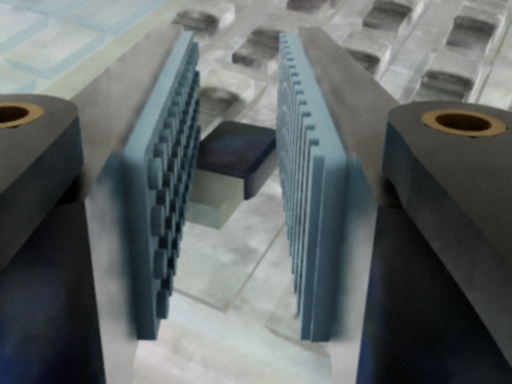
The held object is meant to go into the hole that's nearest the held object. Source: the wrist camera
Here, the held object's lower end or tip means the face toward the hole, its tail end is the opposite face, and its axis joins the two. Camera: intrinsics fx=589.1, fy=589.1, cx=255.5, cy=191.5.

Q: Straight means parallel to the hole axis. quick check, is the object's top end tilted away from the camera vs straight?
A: yes
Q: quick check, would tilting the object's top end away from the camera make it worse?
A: yes
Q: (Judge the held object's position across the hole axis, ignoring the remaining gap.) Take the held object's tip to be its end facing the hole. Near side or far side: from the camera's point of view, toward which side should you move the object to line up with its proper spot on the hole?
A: Far side
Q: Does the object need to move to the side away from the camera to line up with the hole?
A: Yes
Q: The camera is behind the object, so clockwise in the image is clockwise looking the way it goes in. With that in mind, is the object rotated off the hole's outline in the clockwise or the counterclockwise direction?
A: It's rotated off in the counterclockwise direction.
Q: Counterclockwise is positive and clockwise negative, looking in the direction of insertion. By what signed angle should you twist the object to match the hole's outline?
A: -5°
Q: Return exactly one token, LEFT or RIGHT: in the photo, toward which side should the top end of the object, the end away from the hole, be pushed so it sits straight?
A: LEFT
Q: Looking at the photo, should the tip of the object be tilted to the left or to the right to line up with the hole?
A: To the right.
